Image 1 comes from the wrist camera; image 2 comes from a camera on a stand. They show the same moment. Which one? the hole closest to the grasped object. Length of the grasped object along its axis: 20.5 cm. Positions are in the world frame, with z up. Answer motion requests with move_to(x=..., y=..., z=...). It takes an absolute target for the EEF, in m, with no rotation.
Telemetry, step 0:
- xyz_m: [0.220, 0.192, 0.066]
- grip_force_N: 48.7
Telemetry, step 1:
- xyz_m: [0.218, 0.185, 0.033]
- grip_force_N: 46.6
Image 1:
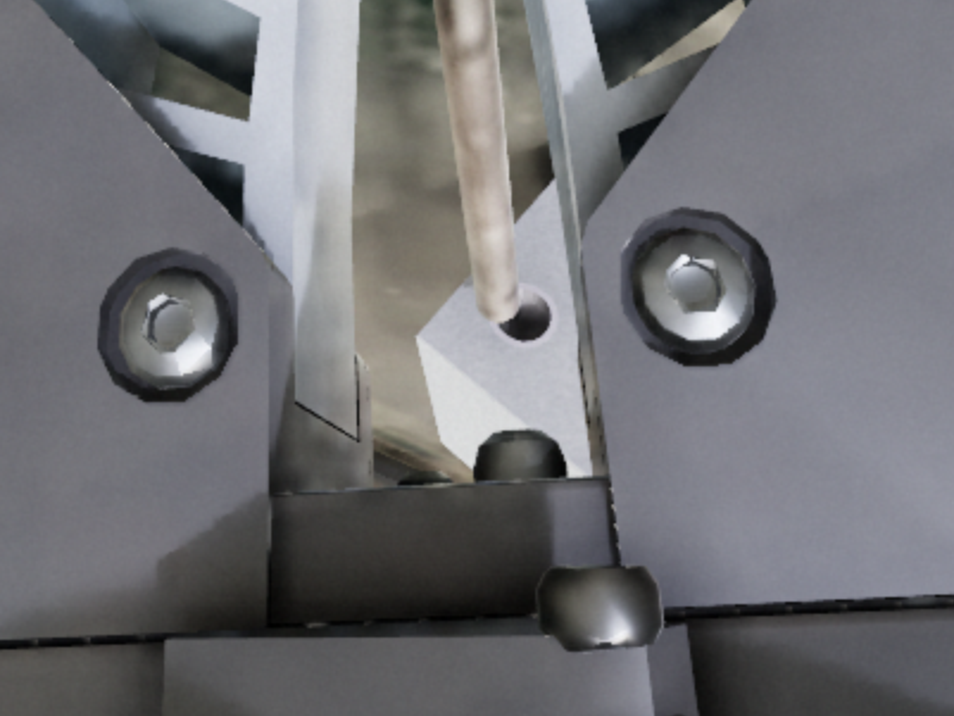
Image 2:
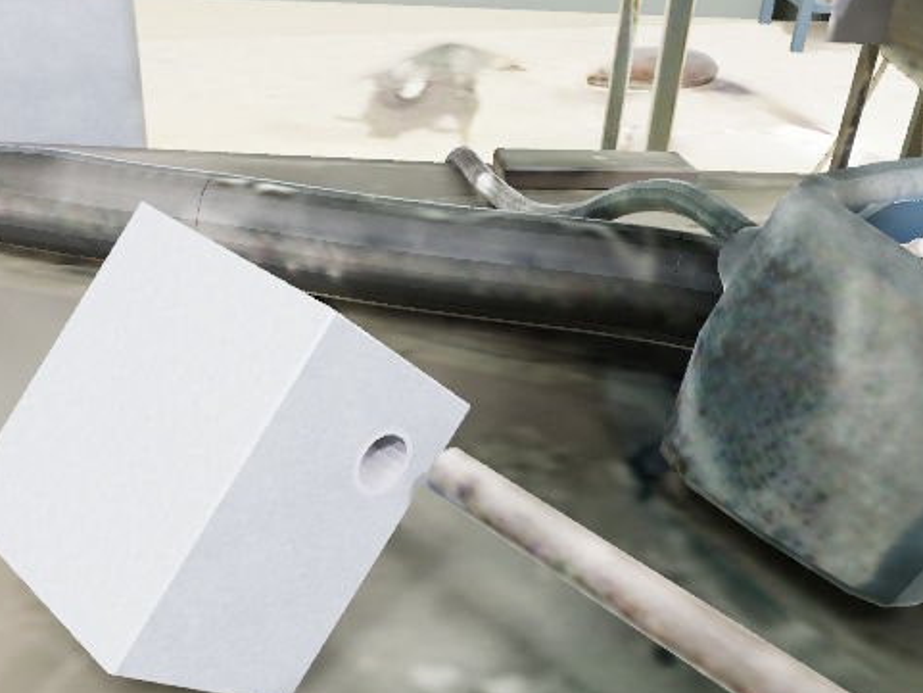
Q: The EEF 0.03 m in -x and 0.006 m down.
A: move_to(x=0.188, y=0.185, z=0.027)

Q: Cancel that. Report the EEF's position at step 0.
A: [0.220, 0.192, 0.066]

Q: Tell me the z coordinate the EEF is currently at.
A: 0.033
